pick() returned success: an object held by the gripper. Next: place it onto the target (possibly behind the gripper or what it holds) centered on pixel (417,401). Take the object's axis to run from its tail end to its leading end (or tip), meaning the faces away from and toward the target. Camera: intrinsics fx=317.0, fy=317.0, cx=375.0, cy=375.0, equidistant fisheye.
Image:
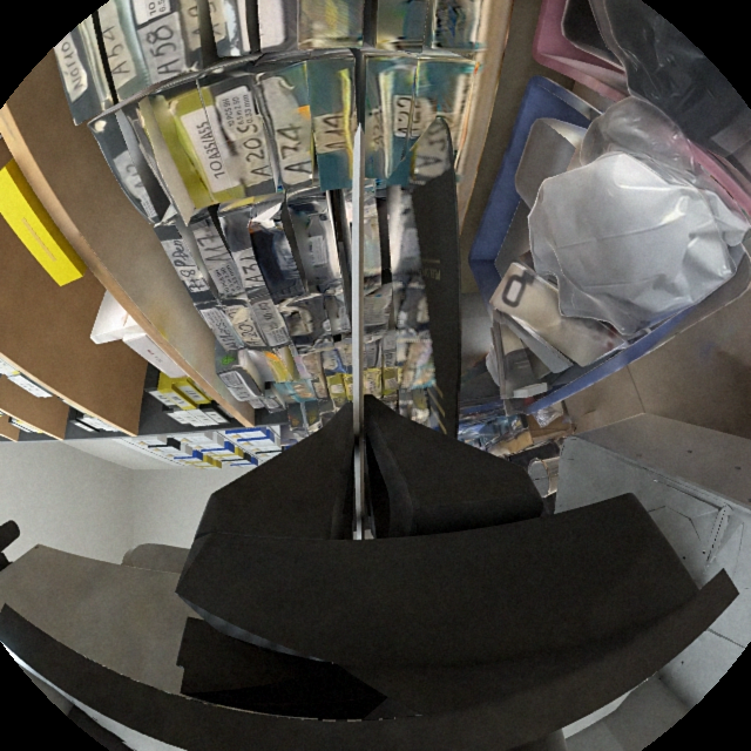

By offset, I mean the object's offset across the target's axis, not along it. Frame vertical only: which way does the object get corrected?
Toward the top

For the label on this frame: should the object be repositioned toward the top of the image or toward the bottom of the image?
Top

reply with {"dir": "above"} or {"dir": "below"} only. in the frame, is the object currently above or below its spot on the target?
{"dir": "below"}

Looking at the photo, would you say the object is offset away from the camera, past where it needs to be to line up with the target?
Yes

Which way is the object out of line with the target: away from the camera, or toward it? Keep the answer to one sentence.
It is out of line away from the camera.

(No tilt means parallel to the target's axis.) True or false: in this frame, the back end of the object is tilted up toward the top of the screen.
True
